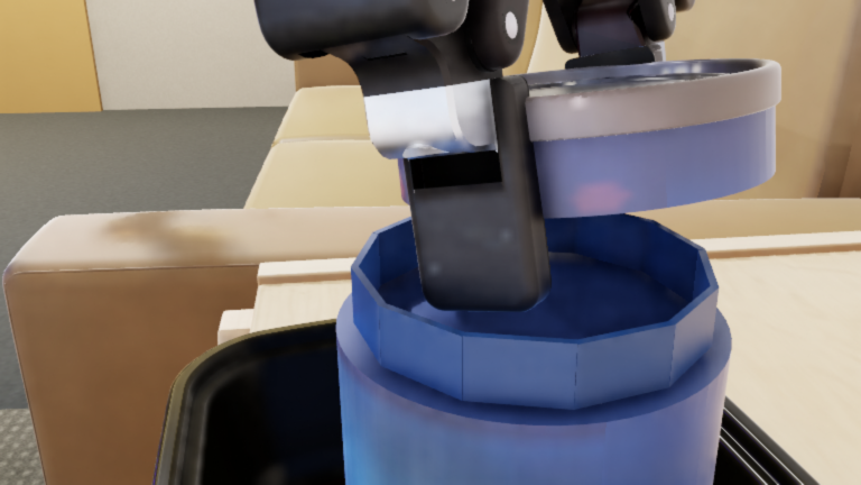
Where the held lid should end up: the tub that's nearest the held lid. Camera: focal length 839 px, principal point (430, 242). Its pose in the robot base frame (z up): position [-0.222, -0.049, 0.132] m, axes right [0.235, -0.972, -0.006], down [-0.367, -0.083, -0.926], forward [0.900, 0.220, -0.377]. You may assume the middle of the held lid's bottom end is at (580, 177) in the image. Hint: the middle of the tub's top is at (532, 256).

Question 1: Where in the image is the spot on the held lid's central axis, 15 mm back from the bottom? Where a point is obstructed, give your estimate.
(576, 103)

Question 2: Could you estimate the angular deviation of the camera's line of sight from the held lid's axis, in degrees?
80°

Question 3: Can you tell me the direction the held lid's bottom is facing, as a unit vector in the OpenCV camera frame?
[0.10, 0.97, 0.24]

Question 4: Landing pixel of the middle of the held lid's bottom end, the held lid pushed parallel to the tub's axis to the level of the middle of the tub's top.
(578, 218)

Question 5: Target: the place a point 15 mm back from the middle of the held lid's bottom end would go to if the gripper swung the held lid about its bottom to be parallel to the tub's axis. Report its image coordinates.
(585, 104)

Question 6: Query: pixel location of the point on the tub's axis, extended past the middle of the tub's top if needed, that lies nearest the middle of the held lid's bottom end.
(534, 212)

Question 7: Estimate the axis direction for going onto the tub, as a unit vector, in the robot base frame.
[0.00, 0.00, -1.00]

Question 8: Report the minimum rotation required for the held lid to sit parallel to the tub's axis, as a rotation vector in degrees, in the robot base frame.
[7, -7, 0]

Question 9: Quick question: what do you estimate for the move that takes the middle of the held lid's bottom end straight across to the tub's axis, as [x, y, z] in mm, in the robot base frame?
[-22.3, 6.7, 0.0]

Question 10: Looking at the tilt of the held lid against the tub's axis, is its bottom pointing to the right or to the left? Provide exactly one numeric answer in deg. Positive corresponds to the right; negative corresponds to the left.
7

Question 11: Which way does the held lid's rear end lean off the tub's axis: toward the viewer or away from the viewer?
away

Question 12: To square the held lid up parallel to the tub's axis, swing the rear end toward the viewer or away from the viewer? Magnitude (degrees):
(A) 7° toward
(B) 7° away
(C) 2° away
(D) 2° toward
A

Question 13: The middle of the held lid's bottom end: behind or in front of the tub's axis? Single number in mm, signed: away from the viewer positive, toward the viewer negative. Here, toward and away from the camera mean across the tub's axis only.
22

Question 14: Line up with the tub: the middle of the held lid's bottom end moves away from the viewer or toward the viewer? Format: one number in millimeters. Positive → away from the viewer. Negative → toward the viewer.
-22

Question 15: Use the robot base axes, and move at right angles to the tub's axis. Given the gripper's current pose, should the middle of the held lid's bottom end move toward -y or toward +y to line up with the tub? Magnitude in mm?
+y, 7 mm
